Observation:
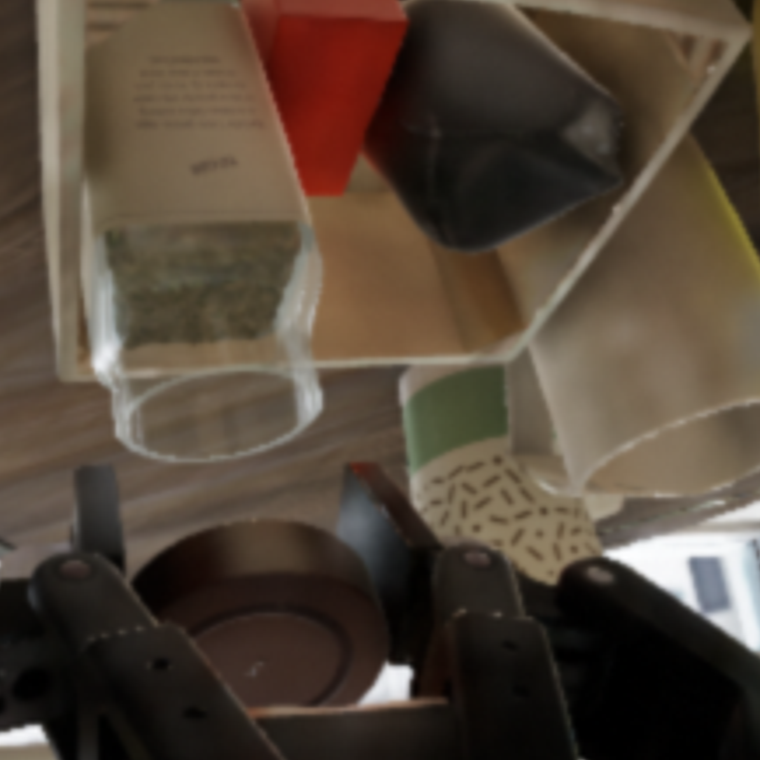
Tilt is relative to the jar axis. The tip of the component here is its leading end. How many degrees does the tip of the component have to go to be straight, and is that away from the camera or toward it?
29°, toward the camera
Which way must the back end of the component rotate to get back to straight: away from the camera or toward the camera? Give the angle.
Away from the camera, 29°
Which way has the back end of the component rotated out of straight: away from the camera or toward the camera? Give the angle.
Toward the camera, 29°
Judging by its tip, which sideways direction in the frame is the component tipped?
Left
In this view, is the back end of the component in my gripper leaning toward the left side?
No
